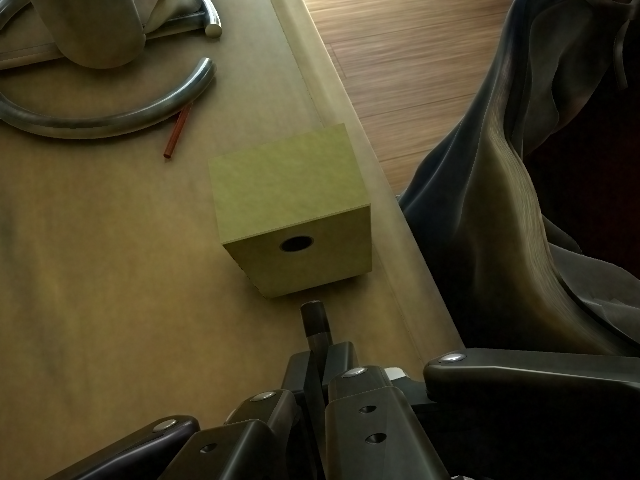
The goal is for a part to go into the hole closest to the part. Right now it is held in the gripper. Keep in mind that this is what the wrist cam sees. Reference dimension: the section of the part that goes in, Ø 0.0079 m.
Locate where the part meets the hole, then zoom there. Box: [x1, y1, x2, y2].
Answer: [210, 200, 420, 410]
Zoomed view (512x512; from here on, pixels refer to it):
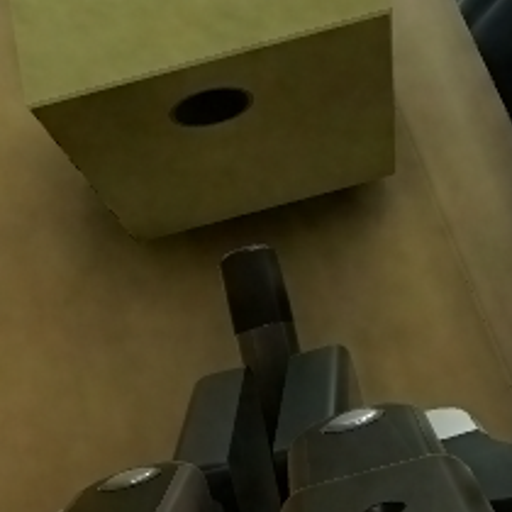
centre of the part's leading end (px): (246, 251)
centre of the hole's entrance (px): (211, 107)
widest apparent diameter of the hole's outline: 77 px
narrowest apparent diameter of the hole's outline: 32 px
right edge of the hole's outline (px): (249, 98)
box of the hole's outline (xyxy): [173, 89, 249, 125]
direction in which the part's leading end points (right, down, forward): [-0.24, -0.92, 0.32]
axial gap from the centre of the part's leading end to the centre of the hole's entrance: 21.1 mm
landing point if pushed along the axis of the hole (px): (212, 108)
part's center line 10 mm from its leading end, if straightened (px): (263, 325)
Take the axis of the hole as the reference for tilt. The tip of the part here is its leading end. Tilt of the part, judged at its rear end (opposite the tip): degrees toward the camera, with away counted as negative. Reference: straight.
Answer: -6°
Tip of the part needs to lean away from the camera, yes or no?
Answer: Yes
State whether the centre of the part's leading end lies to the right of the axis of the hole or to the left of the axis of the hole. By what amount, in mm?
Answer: right, 0.1 mm
